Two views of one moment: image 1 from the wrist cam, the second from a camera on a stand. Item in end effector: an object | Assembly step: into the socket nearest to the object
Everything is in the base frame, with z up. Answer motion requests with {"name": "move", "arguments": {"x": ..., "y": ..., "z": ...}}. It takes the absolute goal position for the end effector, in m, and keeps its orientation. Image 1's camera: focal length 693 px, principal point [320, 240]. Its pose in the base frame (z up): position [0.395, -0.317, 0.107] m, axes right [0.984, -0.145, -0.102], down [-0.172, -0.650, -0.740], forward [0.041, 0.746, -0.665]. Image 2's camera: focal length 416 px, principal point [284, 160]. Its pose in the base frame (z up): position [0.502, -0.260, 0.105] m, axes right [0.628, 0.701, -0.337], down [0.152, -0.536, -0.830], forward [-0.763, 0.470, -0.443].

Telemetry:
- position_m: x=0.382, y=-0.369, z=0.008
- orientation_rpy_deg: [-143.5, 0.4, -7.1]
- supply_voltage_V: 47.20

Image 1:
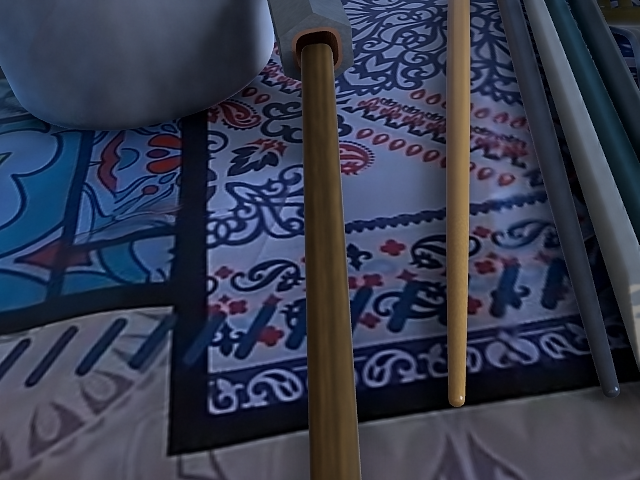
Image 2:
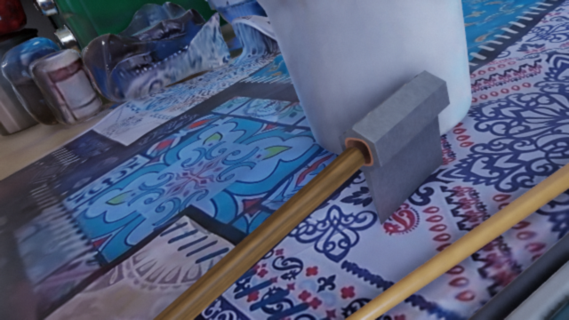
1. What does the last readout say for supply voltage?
47.20 V
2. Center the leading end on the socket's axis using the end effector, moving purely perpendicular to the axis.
{"name": "move", "arguments": {"x": 0.382, "y": -0.369, "z": 0.009}}
